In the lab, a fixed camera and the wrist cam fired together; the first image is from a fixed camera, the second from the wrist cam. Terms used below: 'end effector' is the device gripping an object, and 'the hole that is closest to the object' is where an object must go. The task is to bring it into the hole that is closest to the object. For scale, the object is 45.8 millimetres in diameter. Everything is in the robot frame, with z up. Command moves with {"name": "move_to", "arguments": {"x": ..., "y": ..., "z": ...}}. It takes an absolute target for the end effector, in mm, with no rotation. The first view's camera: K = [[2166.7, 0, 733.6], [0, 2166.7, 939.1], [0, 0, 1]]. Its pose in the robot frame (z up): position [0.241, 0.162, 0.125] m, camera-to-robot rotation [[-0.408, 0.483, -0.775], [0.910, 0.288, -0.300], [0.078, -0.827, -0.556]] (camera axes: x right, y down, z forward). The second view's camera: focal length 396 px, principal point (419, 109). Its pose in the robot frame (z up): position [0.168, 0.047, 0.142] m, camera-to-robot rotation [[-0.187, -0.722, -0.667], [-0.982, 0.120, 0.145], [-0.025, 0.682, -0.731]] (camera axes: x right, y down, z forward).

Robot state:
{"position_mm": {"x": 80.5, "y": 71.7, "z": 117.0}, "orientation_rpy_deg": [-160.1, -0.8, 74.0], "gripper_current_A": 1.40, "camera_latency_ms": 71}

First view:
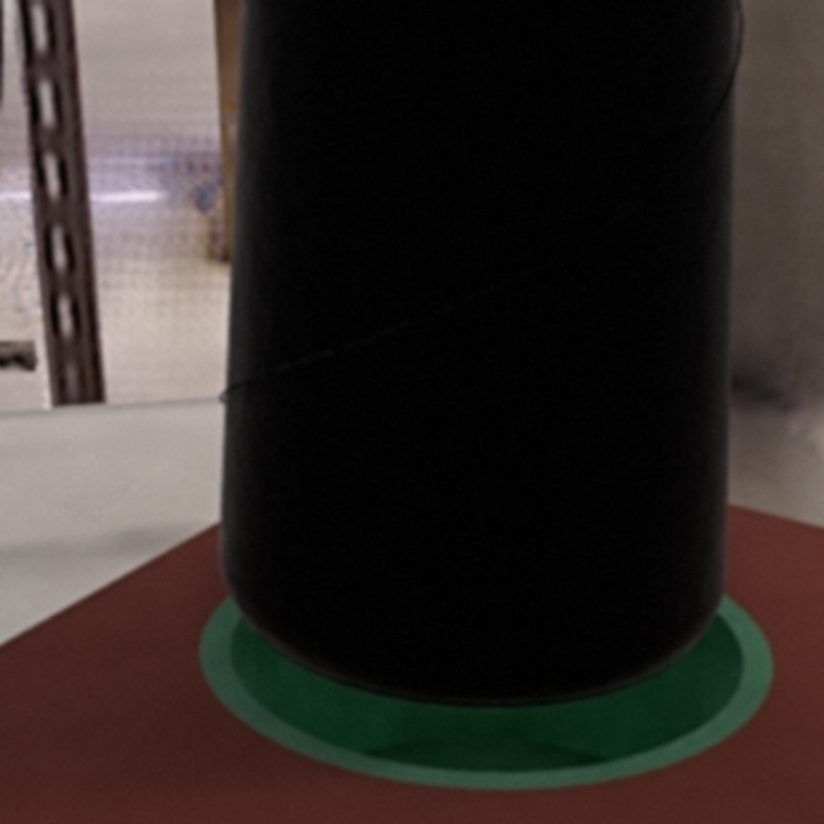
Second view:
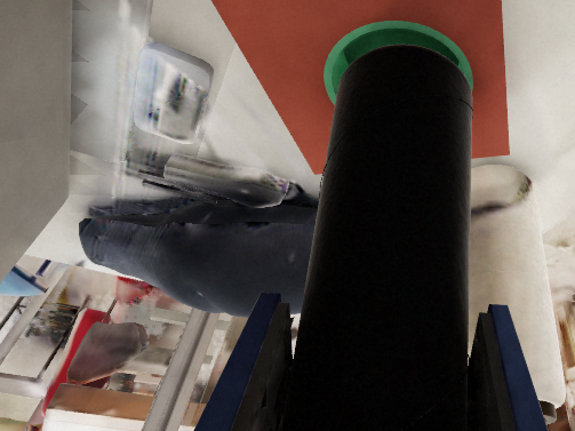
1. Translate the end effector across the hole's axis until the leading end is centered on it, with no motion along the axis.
{"name": "move_to", "arguments": {"x": 81.7, "y": 74.0, "z": 117.0}}

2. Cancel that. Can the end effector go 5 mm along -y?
{"name": "move_to", "arguments": {"x": 80.5, "y": 66.7, "z": 117.0}}
